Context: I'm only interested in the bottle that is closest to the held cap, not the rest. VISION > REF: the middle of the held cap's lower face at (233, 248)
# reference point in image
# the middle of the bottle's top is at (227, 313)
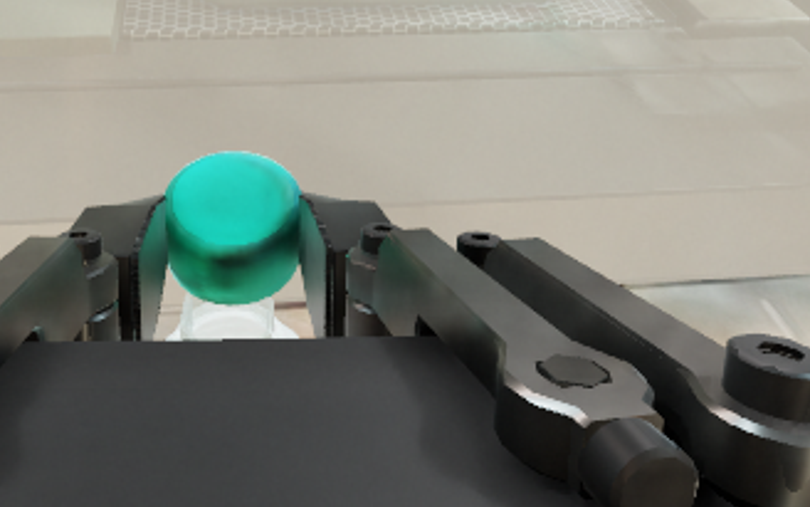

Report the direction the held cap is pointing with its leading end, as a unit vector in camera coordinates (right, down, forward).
[-0.04, 0.73, 0.68]

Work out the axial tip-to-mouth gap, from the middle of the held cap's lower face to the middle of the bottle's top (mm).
29.4

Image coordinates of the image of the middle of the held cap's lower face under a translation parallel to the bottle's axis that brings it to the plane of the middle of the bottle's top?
(235, 322)

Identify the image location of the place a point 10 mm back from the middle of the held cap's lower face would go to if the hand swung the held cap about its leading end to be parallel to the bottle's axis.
(233, 219)

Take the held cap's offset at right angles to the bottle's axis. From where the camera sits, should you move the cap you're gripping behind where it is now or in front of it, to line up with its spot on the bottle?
Behind

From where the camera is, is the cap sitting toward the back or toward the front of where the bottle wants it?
front
